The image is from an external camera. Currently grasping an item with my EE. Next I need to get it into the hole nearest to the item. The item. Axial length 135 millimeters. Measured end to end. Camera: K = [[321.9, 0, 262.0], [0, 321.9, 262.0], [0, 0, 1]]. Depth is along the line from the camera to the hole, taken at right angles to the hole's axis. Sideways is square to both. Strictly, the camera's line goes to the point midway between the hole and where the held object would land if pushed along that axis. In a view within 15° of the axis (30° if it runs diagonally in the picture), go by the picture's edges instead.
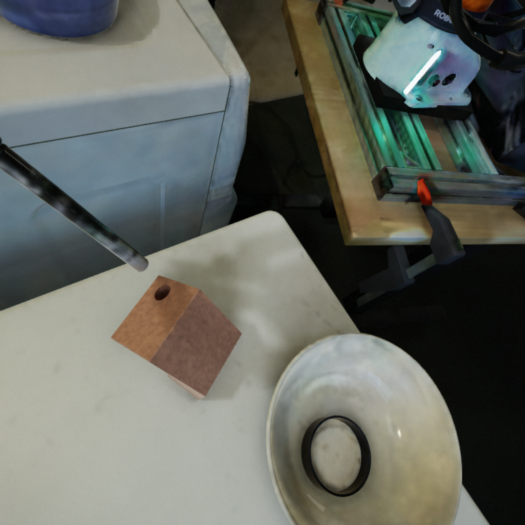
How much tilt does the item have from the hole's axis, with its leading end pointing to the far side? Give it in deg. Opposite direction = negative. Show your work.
If it were straight, the item would be seen about 58° from end-on
It's seen about 55° from end-on
Its rear end leans 58 - 55 = 3° to the near side, so its leading end points to the far side
Answer: 3

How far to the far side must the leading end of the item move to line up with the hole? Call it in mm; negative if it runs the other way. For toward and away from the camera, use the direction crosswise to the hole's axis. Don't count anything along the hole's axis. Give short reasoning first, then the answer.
Leading end at [143, 266], hole at [162, 292]
Gap along the axis ≈ 17.8 mm
Pushed straight in, it lands at [162, 284]
Its miss has a component of 5.8 px to the far side
Scale that way ≈ 1.02 px/mm
Offset = 5.8 / 1.02 = 5.7 mm
Answer: -5.7

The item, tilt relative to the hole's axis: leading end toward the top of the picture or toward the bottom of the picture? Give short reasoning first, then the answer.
Leading end at [143, 266]
50 mm back along its center line: [69, 209]
If it were straight, that would be at [74, 201]
The difference has a component of 8.7 px toward the bottom of the picture
At about 2.3 px/mm, that's 8.7 / 2.3 = 3.8 mm
Its rear end leans asin(3.8 / 50) = 4° that way, so its leading end points toward the top of the picture
Answer: up
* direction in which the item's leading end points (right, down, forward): [0.39, 0.53, 0.75]
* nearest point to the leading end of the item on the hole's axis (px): [143, 275]
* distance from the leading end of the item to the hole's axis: 6.8 mm
